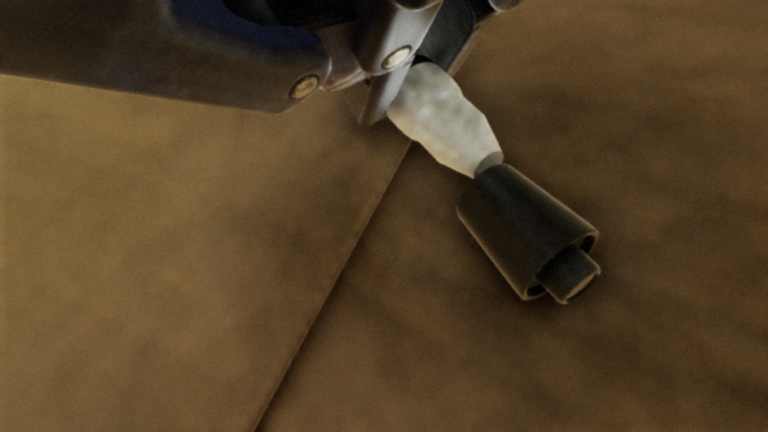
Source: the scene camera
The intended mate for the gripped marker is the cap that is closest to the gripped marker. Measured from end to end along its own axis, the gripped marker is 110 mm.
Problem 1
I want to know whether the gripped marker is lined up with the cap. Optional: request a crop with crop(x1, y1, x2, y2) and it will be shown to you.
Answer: crop(370, 40, 570, 240)
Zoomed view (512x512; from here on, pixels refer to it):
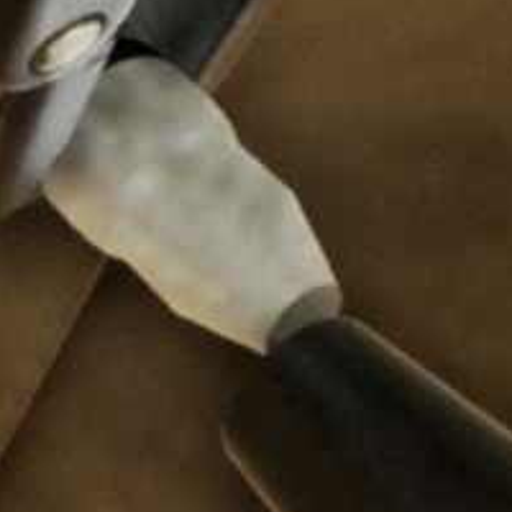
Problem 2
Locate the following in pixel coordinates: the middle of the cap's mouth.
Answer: (293, 389)
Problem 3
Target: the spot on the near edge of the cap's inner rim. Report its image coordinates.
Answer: (262, 361)
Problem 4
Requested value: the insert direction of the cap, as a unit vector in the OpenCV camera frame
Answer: [0.53, 0.66, -0.53]
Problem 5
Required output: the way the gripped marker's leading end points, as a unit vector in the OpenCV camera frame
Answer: [0.52, 0.67, -0.53]
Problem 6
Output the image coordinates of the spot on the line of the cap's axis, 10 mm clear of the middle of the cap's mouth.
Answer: (221, 317)
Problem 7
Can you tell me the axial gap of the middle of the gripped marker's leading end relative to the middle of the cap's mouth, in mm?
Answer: 3.2 mm
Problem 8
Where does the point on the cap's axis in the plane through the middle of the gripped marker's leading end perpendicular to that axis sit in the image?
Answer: (269, 365)
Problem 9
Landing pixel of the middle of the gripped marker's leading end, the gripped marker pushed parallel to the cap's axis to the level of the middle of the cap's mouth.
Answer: (329, 346)
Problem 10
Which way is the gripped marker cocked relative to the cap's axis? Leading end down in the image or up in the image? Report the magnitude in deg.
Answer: Down, 1.1°
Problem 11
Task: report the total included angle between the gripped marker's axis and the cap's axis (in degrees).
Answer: 1.2°
